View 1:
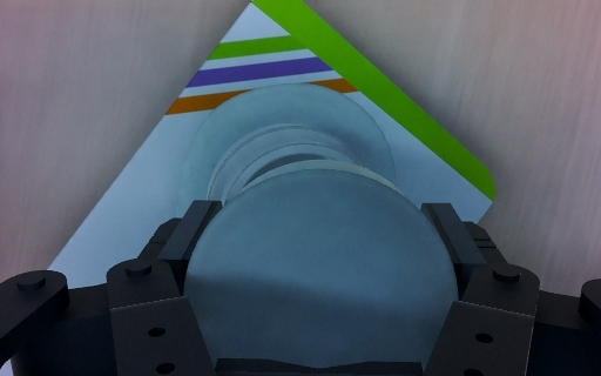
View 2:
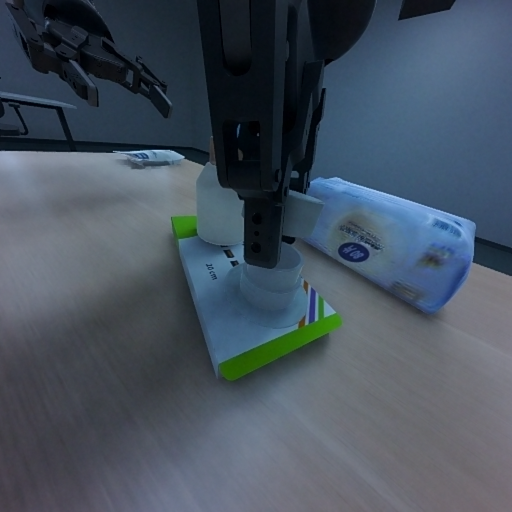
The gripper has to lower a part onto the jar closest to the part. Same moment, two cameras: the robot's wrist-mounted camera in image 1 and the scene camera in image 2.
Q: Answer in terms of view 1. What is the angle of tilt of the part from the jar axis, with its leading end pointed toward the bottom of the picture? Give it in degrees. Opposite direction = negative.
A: +1
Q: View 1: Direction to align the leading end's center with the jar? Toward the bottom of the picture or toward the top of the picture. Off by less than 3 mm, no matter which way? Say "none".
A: Up
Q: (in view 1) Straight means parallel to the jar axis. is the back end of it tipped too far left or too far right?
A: left
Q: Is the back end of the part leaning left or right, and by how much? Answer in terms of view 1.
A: Left, 11°
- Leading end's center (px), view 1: x=320, y=275
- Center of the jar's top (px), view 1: x=303, y=224
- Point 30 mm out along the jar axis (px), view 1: x=324, y=252
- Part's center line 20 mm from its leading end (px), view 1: x=319, y=302
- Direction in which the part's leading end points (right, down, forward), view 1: [0.04, -0.12, 0.99]
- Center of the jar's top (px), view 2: x=277, y=253
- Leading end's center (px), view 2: x=276, y=222
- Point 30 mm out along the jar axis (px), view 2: x=287, y=219
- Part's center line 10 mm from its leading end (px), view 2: x=280, y=209
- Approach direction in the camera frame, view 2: [-0.17, 0.81, 0.57]
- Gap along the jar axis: 24.7 mm
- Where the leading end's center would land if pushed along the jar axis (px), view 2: x=269, y=250
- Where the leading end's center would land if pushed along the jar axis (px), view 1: x=303, y=249
